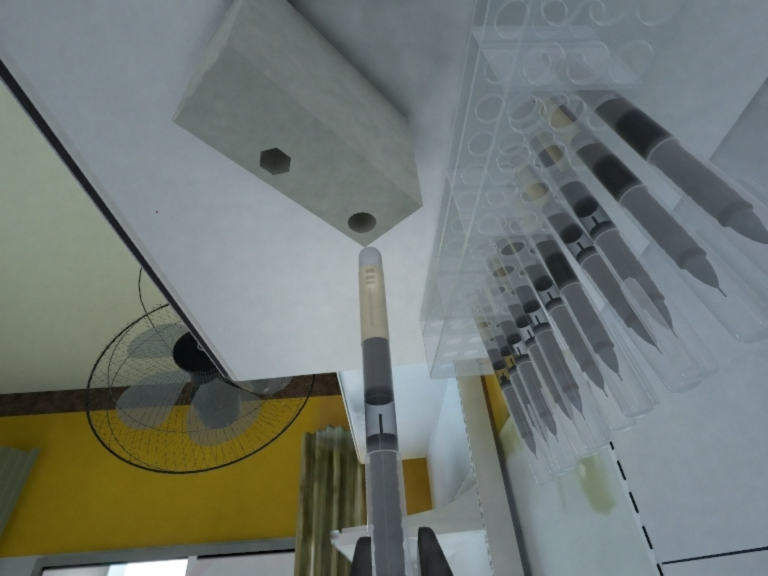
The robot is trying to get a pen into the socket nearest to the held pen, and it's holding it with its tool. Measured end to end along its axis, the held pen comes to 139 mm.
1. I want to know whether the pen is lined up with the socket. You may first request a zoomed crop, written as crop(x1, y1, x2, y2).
crop(280, 170, 430, 320)
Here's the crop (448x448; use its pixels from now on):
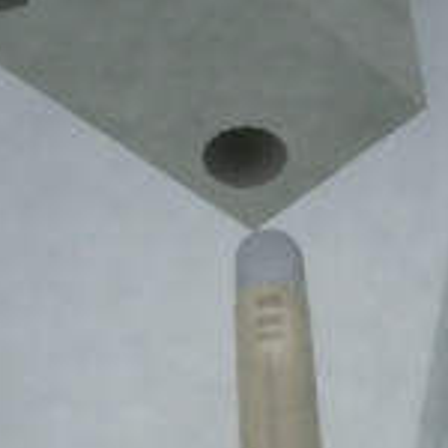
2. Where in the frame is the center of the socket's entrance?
(245, 158)
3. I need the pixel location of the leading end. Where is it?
(267, 246)
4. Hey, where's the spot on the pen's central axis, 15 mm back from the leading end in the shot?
(273, 330)
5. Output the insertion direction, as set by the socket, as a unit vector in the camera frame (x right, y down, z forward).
[-0.06, -0.79, 0.61]
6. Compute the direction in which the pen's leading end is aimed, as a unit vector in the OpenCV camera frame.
[-0.07, -0.79, 0.60]
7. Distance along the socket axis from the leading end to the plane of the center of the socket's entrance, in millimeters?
9.0 mm
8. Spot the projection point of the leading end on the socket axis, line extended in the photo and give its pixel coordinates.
(247, 205)
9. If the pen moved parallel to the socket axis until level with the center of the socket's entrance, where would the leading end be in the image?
(265, 199)
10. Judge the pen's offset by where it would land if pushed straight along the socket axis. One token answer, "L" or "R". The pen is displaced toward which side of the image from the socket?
R
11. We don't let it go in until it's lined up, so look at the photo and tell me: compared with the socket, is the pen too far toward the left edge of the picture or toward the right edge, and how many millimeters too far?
Toward the right edge, 2.5 mm
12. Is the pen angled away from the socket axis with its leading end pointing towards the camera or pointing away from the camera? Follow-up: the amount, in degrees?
0°
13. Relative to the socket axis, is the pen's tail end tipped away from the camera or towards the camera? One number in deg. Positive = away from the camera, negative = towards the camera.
0
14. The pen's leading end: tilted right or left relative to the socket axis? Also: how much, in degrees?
1° left
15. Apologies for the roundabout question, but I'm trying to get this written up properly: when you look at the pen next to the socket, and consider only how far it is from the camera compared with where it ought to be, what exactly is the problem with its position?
It's too far from the camera
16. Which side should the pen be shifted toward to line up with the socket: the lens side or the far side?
the lens side
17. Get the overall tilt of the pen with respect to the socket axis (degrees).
1
